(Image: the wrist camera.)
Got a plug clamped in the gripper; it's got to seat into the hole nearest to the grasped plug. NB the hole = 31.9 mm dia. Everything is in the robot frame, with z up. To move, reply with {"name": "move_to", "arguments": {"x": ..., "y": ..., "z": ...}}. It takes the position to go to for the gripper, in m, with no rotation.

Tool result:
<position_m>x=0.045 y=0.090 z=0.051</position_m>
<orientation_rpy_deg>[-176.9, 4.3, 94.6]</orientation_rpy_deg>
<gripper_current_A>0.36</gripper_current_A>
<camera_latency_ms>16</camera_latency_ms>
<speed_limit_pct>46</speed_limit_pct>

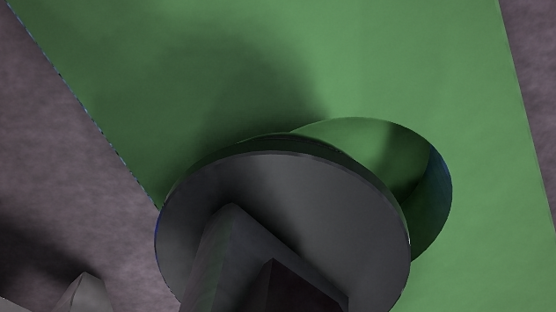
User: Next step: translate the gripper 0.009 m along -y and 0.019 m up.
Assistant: {"name": "move_to", "arguments": {"x": 0.045, "y": 0.081, "z": 0.070}}
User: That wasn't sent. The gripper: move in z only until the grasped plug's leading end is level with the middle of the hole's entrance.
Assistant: {"name": "move_to", "arguments": {"x": 0.045, "y": 0.090, "z": 0.047}}
